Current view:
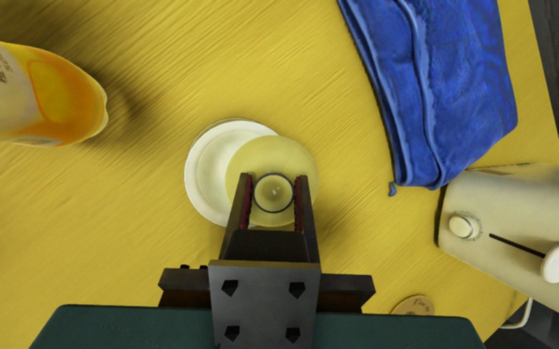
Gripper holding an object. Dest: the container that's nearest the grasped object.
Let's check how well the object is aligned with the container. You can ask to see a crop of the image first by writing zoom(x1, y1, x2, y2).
zoom(150, 30, 420, 300)
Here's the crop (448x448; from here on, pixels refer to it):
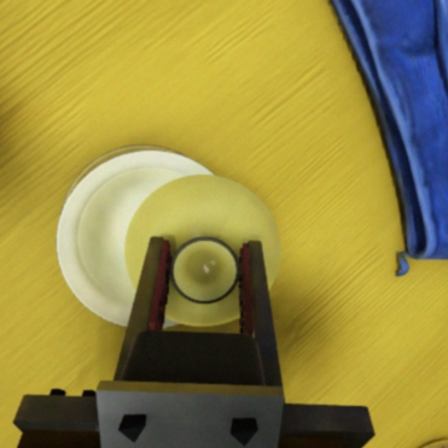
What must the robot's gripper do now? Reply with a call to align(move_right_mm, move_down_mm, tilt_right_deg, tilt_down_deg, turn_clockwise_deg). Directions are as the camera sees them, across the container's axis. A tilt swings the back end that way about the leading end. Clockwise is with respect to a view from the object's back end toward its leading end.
align(-21.8, -3.6, 12, 1, 0)
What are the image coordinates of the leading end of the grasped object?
(203, 253)
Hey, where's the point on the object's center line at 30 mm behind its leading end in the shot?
(204, 270)
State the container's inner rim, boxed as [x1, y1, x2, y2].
[60, 154, 239, 325]
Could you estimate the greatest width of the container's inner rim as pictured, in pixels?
179 px
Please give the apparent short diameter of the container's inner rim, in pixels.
171 px
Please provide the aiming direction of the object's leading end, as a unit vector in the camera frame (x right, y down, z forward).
[-0.05, -0.20, 0.98]
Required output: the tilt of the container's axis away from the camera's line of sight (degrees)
14°
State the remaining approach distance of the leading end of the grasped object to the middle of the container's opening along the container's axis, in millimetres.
Unclear when looking along the axis: probably 3 to 21 mm. A look from the side would help.
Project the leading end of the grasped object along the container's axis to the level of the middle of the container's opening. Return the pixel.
(199, 248)
